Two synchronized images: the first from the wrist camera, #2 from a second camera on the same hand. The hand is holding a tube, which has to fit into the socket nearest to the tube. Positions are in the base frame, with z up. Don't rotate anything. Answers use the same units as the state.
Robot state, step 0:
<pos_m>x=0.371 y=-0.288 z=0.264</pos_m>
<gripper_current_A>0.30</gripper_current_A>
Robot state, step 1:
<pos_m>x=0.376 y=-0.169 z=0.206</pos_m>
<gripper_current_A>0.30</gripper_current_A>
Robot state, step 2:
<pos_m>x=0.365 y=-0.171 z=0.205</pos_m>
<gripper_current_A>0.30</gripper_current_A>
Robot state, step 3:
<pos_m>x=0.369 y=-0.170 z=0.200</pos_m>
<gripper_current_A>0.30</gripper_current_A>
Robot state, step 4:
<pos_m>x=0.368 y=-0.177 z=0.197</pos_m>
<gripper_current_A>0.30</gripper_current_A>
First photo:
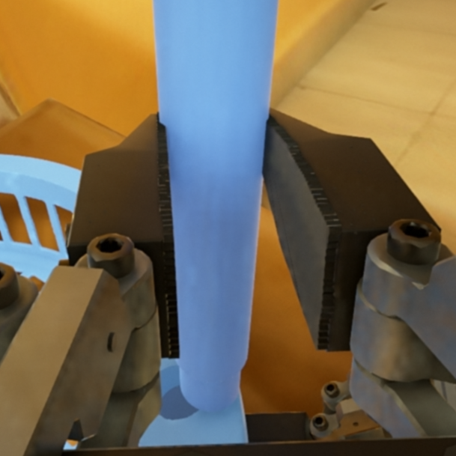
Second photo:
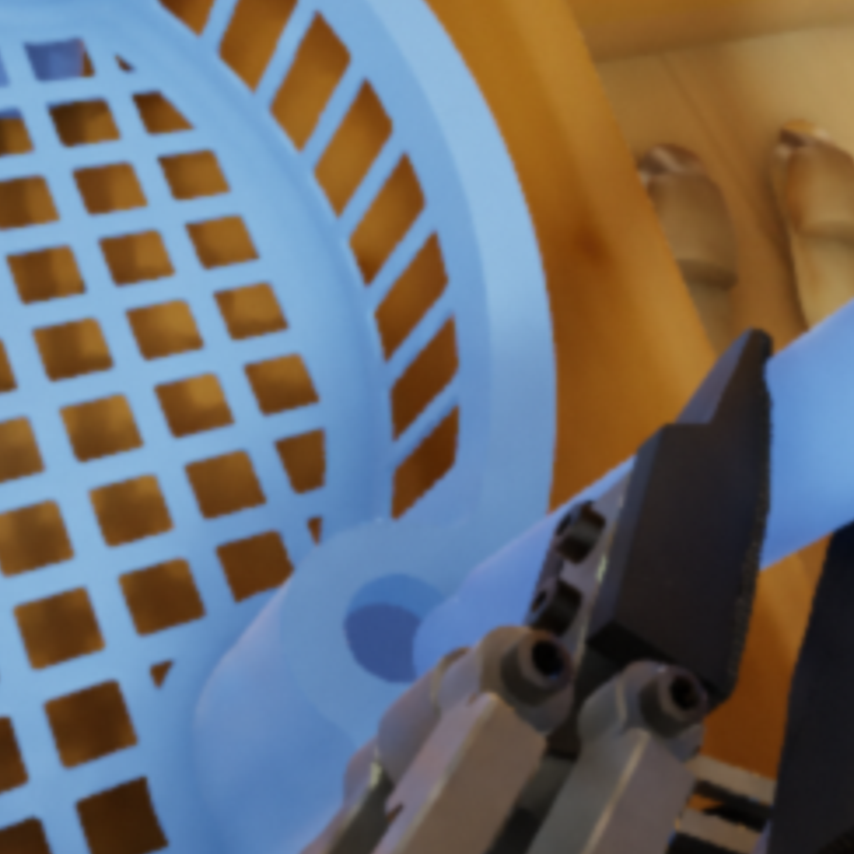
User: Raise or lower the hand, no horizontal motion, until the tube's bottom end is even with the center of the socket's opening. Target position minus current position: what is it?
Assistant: x=0.000 y=0.000 z=-0.003

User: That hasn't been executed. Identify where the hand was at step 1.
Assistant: x=0.376 y=-0.169 z=0.206
